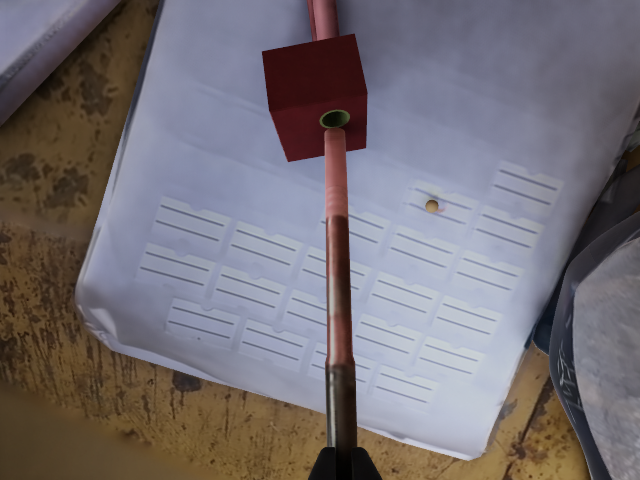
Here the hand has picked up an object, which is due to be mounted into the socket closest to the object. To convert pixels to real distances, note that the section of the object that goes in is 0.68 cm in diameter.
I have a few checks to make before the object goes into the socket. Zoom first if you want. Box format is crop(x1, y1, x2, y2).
crop(270, 70, 400, 200)
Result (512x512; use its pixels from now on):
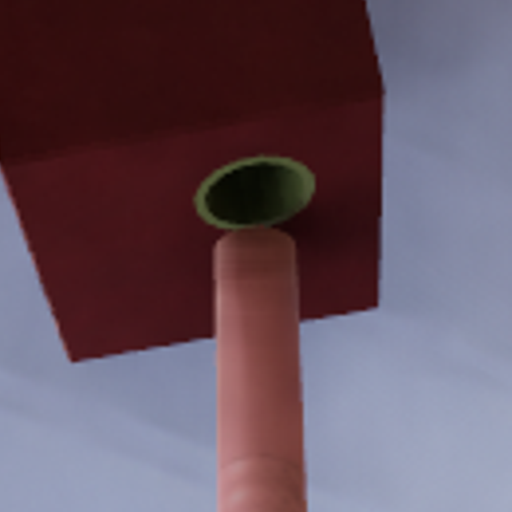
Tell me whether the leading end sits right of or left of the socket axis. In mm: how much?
1 mm left
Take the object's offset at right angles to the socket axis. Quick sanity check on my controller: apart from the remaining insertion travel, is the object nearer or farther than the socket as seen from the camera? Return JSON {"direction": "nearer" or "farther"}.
{"direction": "farther"}
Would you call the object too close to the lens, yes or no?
No
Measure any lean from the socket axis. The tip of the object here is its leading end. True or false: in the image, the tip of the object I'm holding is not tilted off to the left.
True
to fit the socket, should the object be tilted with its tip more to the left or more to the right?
left
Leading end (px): (255, 240)
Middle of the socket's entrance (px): (254, 194)
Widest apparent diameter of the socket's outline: 101 px
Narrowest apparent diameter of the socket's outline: 59 px
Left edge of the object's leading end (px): (214, 243)
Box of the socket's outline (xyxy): [204, 162, 304, 224]
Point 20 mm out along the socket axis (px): (294, 415)
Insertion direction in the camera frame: [-0.14, -0.94, 0.31]
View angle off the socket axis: 56°
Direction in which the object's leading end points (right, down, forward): [-0.01, -0.94, 0.34]
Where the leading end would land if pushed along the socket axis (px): (253, 226)
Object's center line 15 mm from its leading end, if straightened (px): (284, 400)
